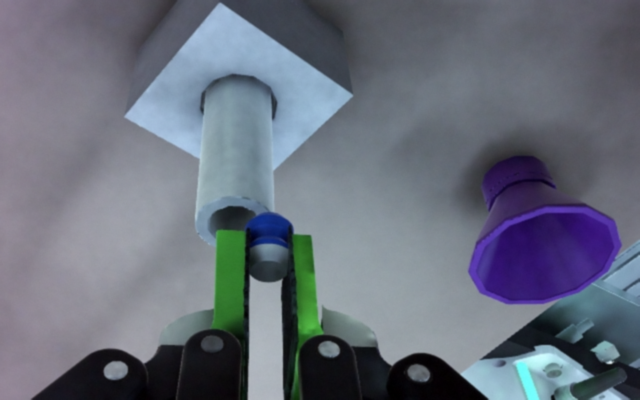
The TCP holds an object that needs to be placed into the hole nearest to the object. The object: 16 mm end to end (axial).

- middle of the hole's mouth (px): [235, 225]
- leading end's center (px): [269, 223]
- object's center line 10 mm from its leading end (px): [268, 253]
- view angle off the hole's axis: 46°
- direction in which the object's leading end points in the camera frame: [-0.03, -0.75, 0.66]
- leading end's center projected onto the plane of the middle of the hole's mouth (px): [269, 211]
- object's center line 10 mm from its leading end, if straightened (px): [270, 251]

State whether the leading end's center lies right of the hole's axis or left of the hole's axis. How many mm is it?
9.4 mm right

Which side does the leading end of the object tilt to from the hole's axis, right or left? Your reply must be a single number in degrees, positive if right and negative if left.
2

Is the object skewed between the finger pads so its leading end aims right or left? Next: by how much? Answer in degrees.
0°

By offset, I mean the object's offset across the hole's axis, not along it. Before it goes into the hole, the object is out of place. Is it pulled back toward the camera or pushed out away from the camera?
Pulled back

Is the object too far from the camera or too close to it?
Too close to the camera, by 5.4 mm.

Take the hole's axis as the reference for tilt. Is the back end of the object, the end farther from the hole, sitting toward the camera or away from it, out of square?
Away from it

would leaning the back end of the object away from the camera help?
no
